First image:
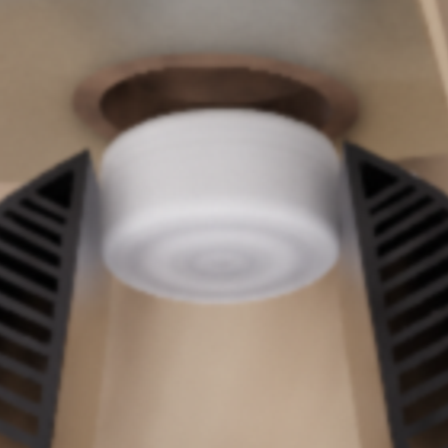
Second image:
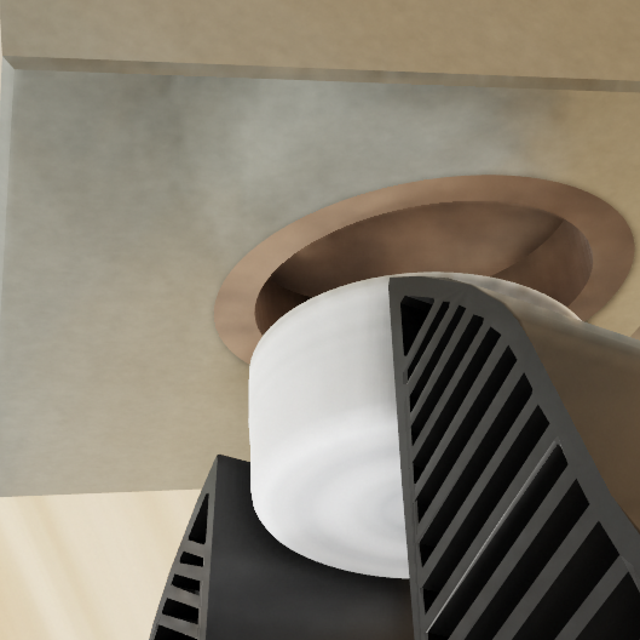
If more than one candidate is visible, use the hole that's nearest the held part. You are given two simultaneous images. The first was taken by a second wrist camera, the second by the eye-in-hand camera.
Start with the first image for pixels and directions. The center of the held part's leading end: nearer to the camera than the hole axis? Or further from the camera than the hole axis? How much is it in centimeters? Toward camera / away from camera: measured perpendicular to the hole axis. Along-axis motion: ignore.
nearer, 0.26 cm
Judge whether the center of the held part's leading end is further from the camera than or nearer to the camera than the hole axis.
nearer
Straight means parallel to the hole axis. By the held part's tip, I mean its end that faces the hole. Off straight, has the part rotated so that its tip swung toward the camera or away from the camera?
Away from the camera
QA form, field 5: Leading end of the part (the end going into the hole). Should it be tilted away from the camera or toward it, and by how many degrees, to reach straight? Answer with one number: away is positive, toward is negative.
-11°
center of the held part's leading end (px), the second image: (422, 376)
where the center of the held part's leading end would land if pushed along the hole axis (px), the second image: (406, 286)
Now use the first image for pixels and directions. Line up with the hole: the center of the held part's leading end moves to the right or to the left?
left
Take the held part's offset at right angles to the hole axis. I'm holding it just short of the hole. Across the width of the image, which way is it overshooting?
To the right.
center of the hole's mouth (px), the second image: (423, 295)
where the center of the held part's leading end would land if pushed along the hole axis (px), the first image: (222, 106)
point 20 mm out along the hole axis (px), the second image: (460, 493)
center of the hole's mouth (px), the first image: (215, 113)
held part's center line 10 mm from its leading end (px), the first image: (220, 238)
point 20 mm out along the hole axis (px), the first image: (209, 253)
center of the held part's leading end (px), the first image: (219, 170)
